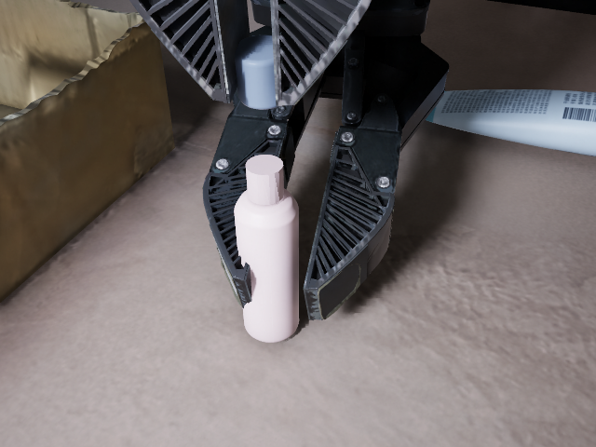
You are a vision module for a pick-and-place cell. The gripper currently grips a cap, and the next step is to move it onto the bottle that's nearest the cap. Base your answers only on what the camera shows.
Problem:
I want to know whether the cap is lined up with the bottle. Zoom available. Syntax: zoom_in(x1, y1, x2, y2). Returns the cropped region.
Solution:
zoom_in(180, 20, 360, 200)
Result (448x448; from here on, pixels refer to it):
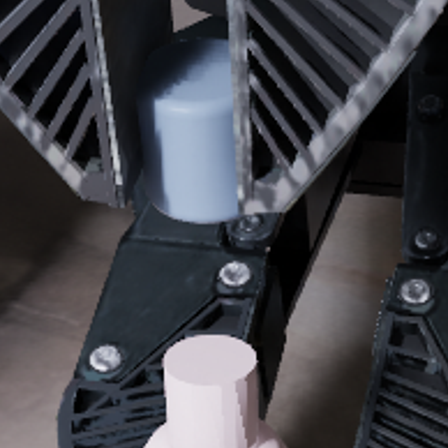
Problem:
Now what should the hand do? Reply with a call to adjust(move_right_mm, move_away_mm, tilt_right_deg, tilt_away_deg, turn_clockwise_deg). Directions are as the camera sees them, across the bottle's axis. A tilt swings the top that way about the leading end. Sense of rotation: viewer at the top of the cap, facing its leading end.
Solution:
adjust(-1.0, -2.4, 3, 8, 0)
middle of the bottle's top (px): (209, 359)
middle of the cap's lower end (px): (211, 187)
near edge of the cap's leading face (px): (213, 227)
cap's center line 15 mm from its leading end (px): (200, 70)
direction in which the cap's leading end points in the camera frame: [0.04, 0.69, 0.73]
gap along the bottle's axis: 22 mm
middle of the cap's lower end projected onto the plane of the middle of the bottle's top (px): (217, 348)
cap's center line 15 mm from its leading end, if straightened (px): (206, 60)
